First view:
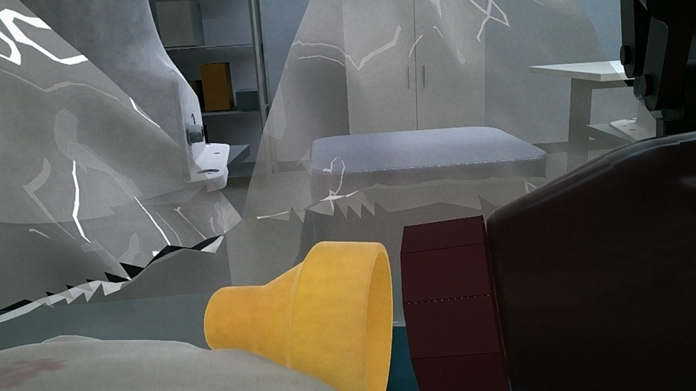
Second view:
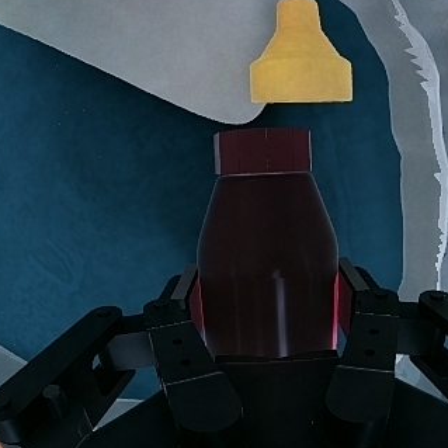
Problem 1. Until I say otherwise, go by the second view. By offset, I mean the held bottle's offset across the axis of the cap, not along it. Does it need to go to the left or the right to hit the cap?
right
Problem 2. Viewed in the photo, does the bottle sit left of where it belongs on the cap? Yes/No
Yes
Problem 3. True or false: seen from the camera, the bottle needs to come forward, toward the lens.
False
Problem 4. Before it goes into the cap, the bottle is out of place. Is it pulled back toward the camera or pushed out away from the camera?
Pulled back
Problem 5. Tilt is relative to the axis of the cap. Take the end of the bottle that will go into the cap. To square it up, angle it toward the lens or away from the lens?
Toward the lens
